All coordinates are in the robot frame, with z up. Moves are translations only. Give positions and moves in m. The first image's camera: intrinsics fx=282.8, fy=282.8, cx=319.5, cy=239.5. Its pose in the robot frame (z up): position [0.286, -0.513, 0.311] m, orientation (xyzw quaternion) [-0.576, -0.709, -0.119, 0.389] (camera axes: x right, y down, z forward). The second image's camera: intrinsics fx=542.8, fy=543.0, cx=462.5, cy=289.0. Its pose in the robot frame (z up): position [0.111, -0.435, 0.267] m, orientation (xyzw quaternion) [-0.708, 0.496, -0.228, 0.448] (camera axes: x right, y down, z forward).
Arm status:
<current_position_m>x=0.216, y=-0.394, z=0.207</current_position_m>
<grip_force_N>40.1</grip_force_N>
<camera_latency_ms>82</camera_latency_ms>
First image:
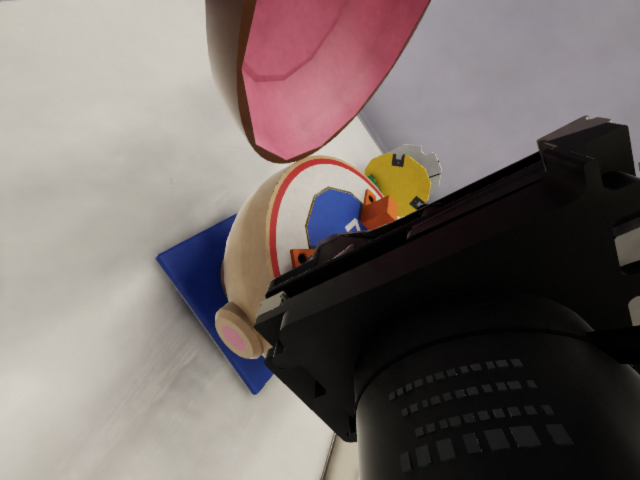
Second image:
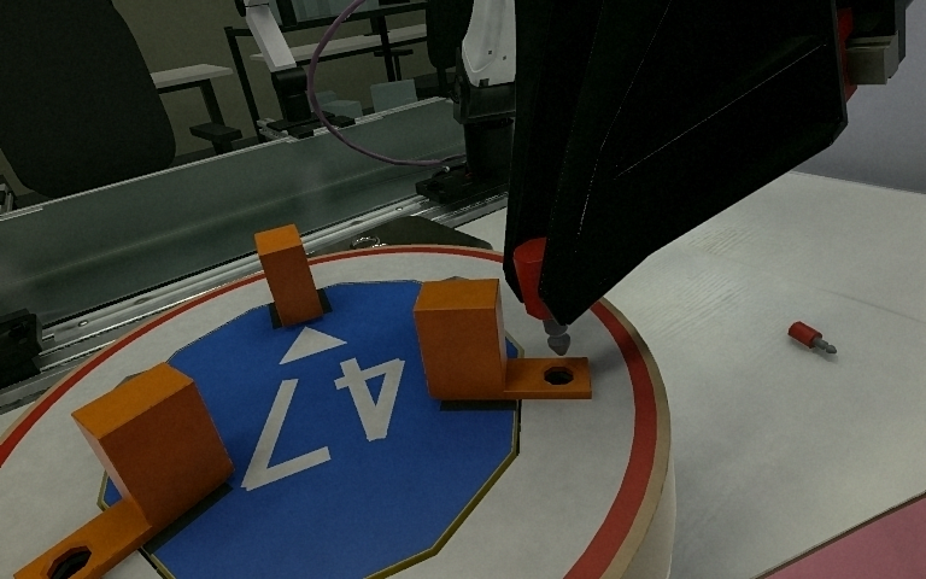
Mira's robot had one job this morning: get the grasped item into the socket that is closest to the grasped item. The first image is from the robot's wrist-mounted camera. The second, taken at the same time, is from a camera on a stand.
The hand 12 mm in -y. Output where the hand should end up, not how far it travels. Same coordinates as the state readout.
x=0.216, y=-0.406, z=0.207
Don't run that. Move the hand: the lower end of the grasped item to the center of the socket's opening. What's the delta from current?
x=-0.003, y=0.000, z=-0.004
